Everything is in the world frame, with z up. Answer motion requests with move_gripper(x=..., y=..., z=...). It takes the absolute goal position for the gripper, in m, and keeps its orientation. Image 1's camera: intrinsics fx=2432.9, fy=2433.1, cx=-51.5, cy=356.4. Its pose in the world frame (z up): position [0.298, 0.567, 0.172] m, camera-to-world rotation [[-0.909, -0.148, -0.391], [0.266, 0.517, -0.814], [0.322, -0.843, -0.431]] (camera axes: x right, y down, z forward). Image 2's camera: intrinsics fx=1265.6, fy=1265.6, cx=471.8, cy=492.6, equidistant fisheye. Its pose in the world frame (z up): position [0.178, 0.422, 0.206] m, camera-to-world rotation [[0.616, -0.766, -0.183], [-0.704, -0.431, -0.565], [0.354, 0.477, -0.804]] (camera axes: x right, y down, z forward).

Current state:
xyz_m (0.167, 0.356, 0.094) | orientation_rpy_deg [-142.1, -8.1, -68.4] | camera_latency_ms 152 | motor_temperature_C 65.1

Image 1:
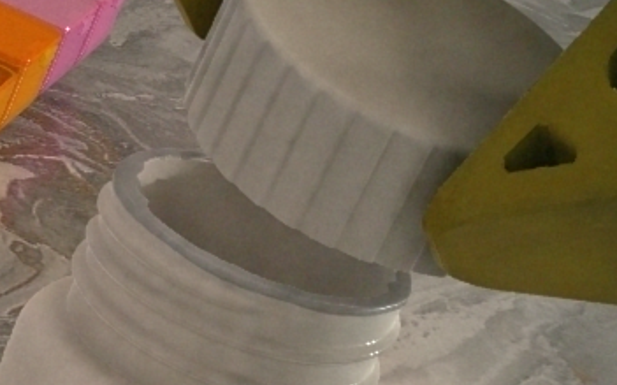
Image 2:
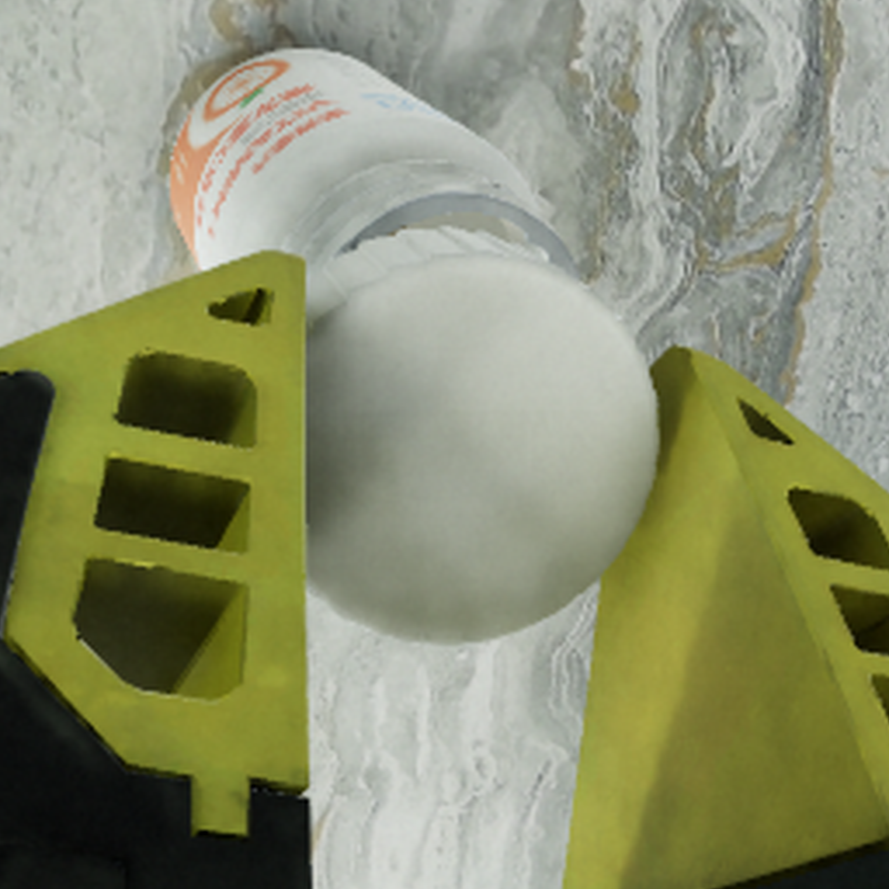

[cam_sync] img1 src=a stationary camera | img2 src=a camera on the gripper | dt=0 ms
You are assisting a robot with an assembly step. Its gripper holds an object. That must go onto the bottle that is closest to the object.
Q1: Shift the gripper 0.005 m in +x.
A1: move_gripper(x=0.172, y=0.356, z=0.094)

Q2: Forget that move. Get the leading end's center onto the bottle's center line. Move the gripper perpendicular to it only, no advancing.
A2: move_gripper(x=0.173, y=0.354, z=0.094)
